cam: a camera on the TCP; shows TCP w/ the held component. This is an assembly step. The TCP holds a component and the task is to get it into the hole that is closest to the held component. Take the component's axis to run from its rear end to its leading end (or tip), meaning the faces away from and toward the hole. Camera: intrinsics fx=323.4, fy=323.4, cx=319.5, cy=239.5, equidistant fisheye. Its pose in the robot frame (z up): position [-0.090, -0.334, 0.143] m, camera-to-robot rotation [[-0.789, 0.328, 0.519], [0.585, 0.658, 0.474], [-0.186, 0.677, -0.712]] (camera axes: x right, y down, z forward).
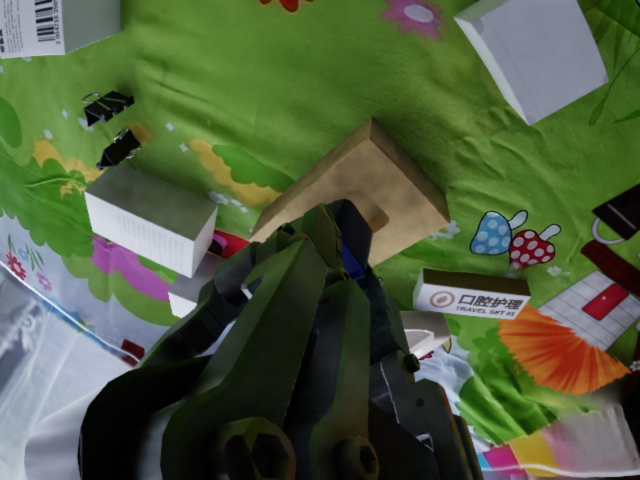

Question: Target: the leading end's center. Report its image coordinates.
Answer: (320, 232)

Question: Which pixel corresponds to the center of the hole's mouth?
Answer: (337, 228)

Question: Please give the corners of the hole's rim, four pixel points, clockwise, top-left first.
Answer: (287, 235), (354, 184), (393, 221), (324, 263)

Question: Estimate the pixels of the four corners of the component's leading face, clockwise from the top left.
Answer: (269, 230), (348, 192), (377, 235), (298, 264)

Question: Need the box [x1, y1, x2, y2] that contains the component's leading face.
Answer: [269, 192, 377, 264]

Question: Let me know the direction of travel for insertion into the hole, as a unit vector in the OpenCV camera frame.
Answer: [0.19, -0.68, 0.71]

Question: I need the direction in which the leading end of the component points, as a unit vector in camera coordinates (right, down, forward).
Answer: [0.29, -0.62, 0.73]

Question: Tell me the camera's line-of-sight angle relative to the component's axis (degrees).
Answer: 42

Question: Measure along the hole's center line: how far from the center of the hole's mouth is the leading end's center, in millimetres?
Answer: 14.9 mm

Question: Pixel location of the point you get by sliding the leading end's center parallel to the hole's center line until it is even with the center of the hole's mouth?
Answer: (326, 212)

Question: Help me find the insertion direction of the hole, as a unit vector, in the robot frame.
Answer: [0.00, 0.00, -1.00]

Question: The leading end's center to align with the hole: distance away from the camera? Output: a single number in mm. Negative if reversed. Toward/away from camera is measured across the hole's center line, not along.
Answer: 8.4

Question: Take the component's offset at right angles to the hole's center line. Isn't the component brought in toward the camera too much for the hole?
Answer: Yes

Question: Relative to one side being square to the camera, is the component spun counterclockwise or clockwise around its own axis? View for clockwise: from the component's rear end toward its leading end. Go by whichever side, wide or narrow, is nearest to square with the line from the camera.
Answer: clockwise

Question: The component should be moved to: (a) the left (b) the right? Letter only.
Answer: b

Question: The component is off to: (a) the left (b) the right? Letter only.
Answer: a

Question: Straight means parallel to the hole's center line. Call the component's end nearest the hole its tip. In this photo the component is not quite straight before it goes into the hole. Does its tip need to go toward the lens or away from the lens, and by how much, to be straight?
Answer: Toward the lens, 2°

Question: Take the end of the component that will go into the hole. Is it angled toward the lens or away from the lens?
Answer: Away from the lens

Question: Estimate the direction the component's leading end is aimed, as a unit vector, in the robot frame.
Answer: [-0.05, 0.11, -0.99]

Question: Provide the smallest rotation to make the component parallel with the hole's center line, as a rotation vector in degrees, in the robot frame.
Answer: [-6, -3, 0]

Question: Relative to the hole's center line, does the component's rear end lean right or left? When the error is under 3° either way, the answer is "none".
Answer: left

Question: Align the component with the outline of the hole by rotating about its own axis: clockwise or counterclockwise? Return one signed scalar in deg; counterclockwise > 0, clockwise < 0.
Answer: 10

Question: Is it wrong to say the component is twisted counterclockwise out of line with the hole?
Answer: Yes
